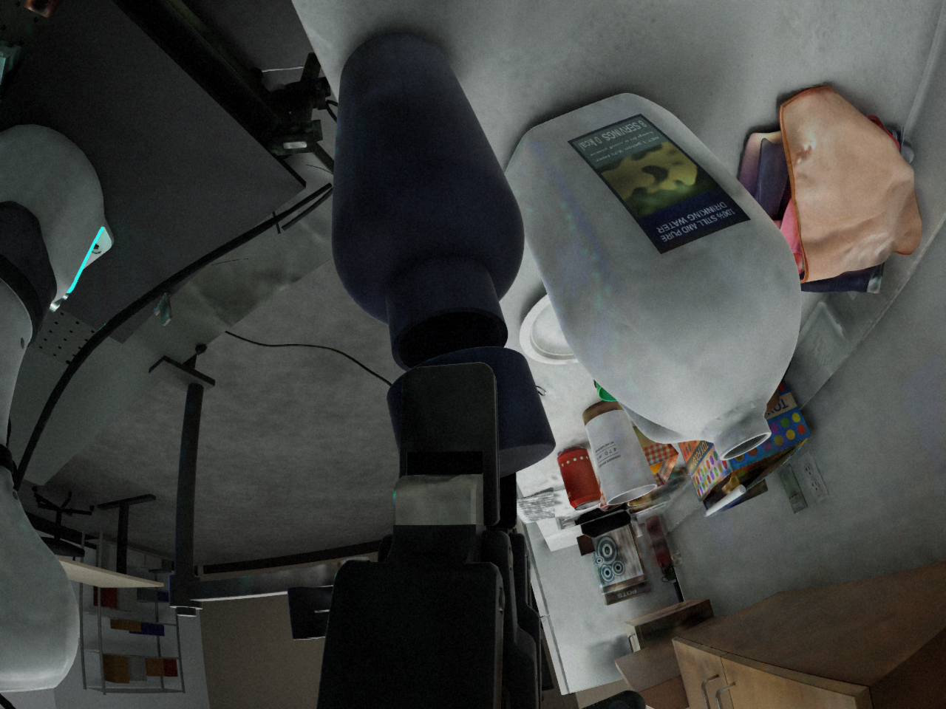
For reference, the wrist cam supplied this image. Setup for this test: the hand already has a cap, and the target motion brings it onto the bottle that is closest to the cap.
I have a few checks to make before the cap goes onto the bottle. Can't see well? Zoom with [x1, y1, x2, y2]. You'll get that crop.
[340, 250, 580, 490]
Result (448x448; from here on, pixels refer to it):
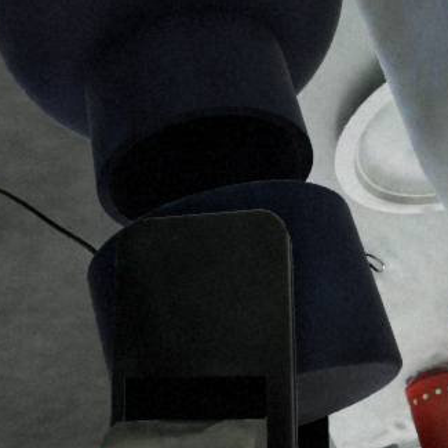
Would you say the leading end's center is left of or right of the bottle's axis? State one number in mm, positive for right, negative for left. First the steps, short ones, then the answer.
Leading end at (218, 246), bottle at (206, 178)
Gap along the axis ≈ 13.2 mm
Pushed straight on, it lands at (204, 178)
Its miss has a component of 2.3 px left
Scale that way ≈ 6.07 px/mm
Offset = 2.3 / 6.07 = 0.4 mm
So: -0.4
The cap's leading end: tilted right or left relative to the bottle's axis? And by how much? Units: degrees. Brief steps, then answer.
Leading end at (218, 246)
10 mm back along its center line: (235, 305)
If it were straight, that would be at (231, 302)
The difference has a component of 3.8 px right
At about 6.61 px/mm, that's 3.8 / 6.61 = 0.6 mm
Its rear end leans asin(0.6 / 10) = 3° that way, so its leading end points left
So: 3° left
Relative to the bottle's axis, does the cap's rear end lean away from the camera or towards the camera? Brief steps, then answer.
If it were straight, the cap would be seen about 60° from end-on
It's seen about 68° from end-on
Its rear end leans 68 - 60 = 8° away from the camera, so its leading end points towards the camera
So: away
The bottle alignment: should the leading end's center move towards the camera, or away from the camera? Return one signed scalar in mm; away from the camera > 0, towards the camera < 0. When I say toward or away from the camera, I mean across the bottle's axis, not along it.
0.4
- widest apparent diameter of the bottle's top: 220 px
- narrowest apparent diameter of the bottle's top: 126 px
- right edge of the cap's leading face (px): (347, 210)
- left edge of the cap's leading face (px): (88, 281)
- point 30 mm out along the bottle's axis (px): (242, 343)
